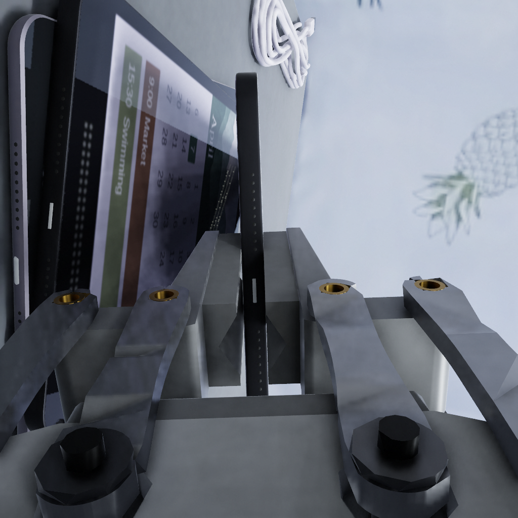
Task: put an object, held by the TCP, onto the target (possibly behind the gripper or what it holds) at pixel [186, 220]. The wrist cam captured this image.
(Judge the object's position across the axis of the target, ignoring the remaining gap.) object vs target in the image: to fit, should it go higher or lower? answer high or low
high
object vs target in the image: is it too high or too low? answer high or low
low
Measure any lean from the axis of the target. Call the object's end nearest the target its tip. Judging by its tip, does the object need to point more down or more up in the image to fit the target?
up
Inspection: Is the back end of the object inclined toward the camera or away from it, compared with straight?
The back end is inclined 11° away from the camera.
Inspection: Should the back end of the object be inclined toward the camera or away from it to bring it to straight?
The back end should be inclined 11° toward the camera.
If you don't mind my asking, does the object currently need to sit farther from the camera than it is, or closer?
closer
